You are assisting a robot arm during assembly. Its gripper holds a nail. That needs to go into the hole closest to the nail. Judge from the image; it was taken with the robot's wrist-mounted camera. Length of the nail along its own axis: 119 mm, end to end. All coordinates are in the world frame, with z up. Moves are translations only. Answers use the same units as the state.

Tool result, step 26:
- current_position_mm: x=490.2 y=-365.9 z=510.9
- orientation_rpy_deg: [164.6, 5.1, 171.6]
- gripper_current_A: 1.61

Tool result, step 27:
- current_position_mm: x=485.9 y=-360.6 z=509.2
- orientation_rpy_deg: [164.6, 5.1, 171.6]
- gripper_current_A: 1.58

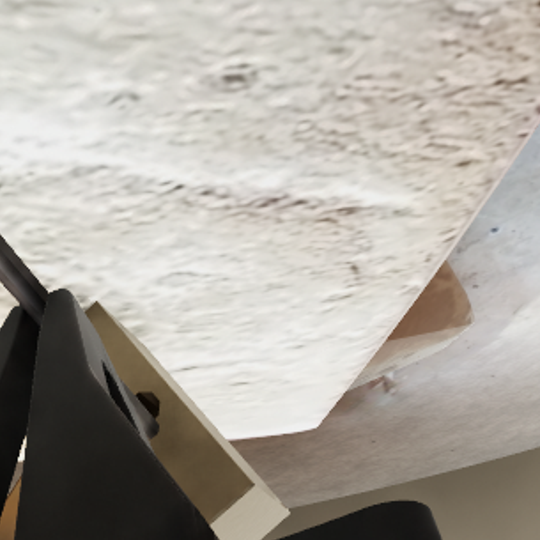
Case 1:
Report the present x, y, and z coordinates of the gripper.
x=485.9 y=-360.6 z=509.2

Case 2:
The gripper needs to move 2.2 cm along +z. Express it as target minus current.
x=0.0 y=0.0 z=22.0

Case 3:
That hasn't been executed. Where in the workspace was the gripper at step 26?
x=490.2 y=-365.9 z=510.9
